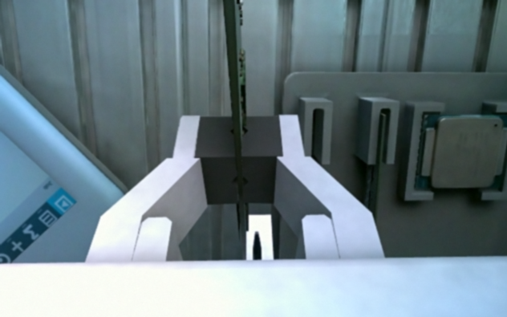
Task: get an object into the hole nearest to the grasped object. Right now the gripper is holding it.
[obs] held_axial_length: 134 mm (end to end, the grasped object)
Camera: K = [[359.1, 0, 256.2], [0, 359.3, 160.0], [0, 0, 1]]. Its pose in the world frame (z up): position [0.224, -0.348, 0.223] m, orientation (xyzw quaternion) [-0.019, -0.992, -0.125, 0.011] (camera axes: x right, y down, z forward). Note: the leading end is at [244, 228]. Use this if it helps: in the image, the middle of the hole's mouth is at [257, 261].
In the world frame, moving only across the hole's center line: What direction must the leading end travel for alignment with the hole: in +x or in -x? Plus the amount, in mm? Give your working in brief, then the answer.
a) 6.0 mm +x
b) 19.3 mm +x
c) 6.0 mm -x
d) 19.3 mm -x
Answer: Move right ≈ 5.9 mm, along [-1.00, 0.04, 0.02]
Move away from the camera ≈ 2.1 mm, along [-0.04, -0.53, -0.85]
x: 5.9 × -1.0 + 2.1 × -0.04 = -6.0 mm
Final answer: c
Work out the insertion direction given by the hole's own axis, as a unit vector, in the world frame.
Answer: [0.03, 0.85, -0.53]
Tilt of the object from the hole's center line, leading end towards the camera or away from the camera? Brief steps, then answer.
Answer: If it were straight, the object would be seen about 33° from end-on
It's seen about 22° from end-on
Its back end leans 33 - 22 = 11° towards the camera, so its leading end points away from the camera
Final answer: away
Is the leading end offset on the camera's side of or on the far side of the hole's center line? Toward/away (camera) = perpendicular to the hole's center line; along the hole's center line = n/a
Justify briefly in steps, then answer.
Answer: Leading end at [244, 228], hole at [257, 261]
Gap along the axis ≈ 33.1 mm
Pushed straight in, it lands at [245, 265]
Its miss has a component of 3.9 px towards the camera
Scale that way ≈ 1.84 px/mm
Offset = 3.9 / 1.84 = 2.1 mm
Final answer: camera's side
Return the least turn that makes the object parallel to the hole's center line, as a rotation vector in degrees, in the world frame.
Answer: [11, -1, 0]
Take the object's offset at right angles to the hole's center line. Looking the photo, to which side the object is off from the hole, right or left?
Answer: Left
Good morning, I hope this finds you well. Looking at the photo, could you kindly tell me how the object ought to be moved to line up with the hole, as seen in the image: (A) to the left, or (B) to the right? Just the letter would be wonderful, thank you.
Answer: B
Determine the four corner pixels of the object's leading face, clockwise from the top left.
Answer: [243, 196], [246, 196], [246, 263], [243, 263]
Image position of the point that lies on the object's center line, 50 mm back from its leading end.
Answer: [242, 167]
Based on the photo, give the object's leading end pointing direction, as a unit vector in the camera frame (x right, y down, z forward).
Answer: [-0.01, 0.54, 0.84]
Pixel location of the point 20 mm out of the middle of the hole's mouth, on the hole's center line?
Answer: [257, 240]
